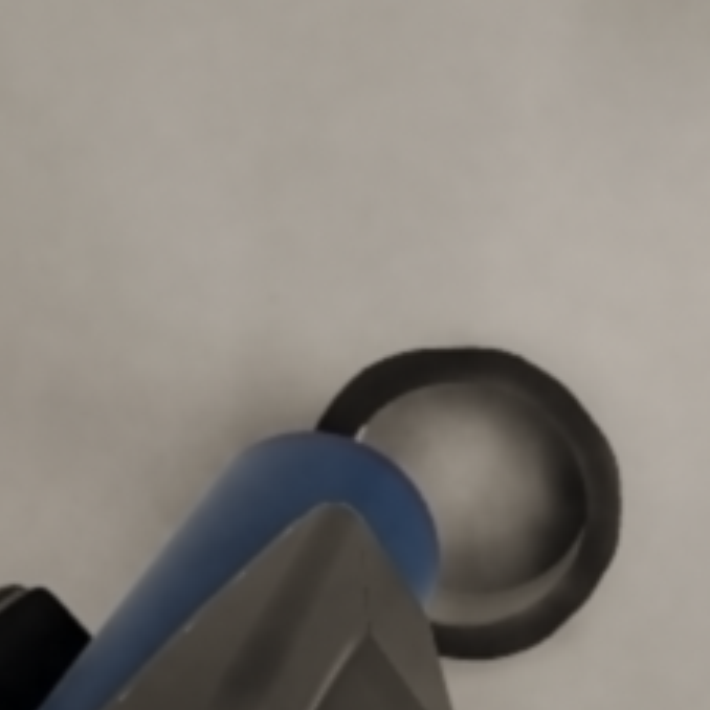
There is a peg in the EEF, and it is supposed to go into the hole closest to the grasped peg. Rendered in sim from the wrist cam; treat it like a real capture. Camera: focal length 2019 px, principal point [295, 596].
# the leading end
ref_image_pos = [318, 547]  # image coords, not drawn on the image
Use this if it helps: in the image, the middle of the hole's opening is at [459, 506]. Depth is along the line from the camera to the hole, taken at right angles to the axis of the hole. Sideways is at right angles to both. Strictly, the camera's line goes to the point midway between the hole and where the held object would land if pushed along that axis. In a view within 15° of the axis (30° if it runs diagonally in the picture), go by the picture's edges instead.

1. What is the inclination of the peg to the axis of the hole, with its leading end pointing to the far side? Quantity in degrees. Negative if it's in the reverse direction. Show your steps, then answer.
If it were straight, the peg would be seen about 18° from end-on
It's seen about 24° from end-on
Its back end leans 24 - 18 = 6° to the far side, so its leading end points to the near side
Final answer: -6
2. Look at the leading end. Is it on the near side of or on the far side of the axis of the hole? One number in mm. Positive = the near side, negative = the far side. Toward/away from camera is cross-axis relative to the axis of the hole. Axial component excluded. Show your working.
Leading end at [318, 547], hole at [459, 506]
Gap along the axis ≈ 9.2 mm
Pushed straight in, it lands at [342, 512]
Its miss has a component of 65.2 px to the far side
Scale that way ≈ 14.05 px/mm
Offset = 65.2 / 14.05 = 4.6 mm
Final answer: -4.6
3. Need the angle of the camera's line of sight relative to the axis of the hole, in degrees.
15°
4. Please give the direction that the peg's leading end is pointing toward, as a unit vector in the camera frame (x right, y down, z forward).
[0.22, -0.37, 0.90]
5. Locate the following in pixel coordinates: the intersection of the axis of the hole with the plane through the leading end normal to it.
[442, 541]
